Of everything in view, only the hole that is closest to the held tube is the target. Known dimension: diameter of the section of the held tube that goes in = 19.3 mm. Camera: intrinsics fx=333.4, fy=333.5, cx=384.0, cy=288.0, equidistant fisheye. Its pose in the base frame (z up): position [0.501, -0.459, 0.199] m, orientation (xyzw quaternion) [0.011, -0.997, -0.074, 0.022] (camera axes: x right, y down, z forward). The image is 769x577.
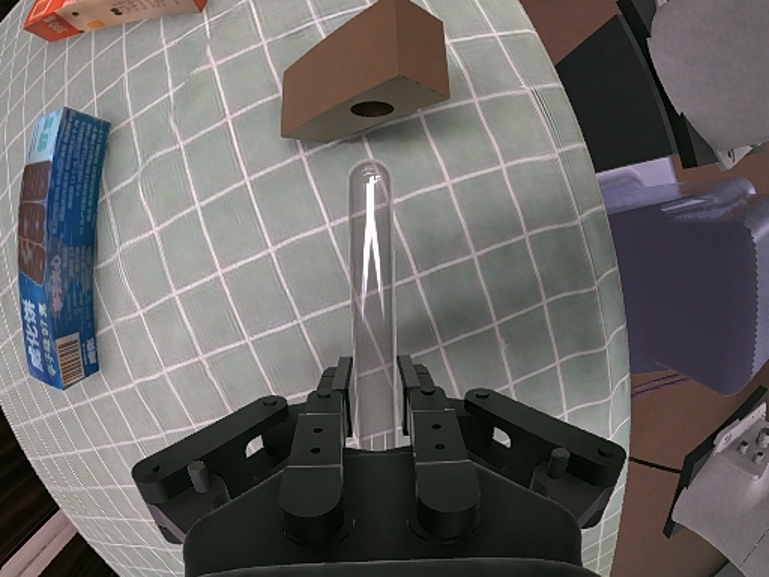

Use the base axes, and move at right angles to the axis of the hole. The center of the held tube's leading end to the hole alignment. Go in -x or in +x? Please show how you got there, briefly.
Move right ≈ 1.7 mm, along [-1.00, -0.05, 0.01]
Move away from the camera ≈ 4.8 mm, along [-0.01, 0.00, -1.00]
x: 1.7 × -1.0 + 4.8 × -0.01 = -1.7 mm
=> -x
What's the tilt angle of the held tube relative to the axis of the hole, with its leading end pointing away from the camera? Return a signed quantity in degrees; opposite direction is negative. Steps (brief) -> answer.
If it were straight, the held tube would be seen about 76° from end-on
It's seen about 76° from end-on
Its rear end leans 76 - 76 = 0°
=> 0
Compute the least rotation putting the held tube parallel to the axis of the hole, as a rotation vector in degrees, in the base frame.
[0, 0, 0]
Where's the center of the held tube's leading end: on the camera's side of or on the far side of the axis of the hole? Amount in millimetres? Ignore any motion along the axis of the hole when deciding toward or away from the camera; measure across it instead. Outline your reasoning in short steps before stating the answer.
Leading end at [369, 159], hole at [372, 109]
Gap along the axis ≈ 25.3 mm
Pushed straight in, it lands at [368, 105]
Its miss has a component of 3.9 px towards the camera
Scale that way ≈ 0.82 px/mm
Offset = 3.9 / 0.82 = 4.8 mm
=> Camera's side, 4.8 mm
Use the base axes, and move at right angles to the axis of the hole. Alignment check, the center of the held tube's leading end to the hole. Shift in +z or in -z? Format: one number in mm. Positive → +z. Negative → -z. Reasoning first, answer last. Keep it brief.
Move right ≈ 1.7 mm, along [-1.00, -0.05, 0.01]
Move away from the camera ≈ 4.8 mm, along [-0.01, 0.00, -1.00]
z: 1.7 × 0.01 + 4.8 × -1.0 = -4.8 mm
=> -4.8
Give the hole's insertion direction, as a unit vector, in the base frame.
[0.05, -1.00, 0.00]
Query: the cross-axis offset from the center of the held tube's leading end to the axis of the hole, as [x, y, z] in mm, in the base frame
[-1.8, -0.1, -4.7]
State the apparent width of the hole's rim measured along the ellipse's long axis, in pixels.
44 px
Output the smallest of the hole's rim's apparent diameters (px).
16 px
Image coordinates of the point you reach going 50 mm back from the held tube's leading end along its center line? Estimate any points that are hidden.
[372, 274]
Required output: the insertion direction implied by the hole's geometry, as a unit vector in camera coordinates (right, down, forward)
[-0.03, -0.99, -0.15]
